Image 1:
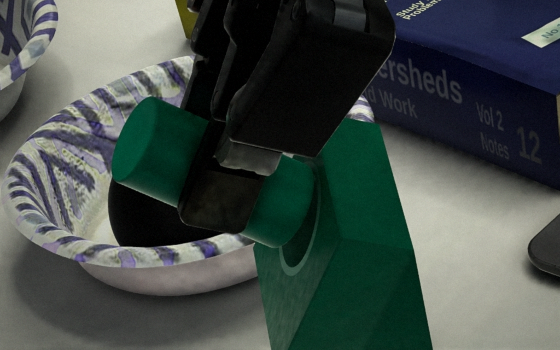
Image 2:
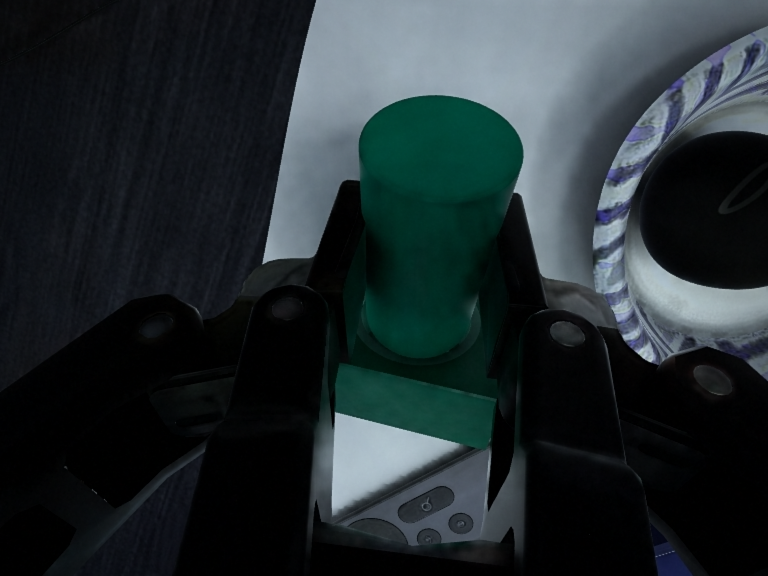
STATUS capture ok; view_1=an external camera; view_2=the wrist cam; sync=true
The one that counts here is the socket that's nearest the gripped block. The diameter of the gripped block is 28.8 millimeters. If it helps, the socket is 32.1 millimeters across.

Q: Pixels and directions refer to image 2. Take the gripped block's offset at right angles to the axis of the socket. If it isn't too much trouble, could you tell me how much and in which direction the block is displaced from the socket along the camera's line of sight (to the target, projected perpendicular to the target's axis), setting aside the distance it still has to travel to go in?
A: 3.5 mm toward the camera

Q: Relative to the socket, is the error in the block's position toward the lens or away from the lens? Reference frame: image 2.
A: Toward the lens
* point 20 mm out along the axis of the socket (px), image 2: (422, 260)
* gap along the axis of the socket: 4.3 mm
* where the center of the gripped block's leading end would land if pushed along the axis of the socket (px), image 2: (416, 322)

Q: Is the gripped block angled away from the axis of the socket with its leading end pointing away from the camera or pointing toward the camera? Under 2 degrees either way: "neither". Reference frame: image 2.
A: away

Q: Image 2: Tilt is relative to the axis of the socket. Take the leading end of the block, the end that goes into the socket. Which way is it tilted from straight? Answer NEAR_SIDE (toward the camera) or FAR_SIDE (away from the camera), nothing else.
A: FAR_SIDE
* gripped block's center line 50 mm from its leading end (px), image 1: (155, 148)
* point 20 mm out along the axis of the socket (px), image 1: (240, 207)
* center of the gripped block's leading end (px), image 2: (417, 312)
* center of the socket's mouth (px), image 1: (299, 218)
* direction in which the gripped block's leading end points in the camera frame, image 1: [0.84, 0.37, 0.40]
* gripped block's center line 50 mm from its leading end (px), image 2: (436, 175)
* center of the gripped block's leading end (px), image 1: (290, 206)
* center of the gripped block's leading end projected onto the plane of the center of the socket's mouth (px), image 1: (302, 208)
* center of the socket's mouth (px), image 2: (416, 314)
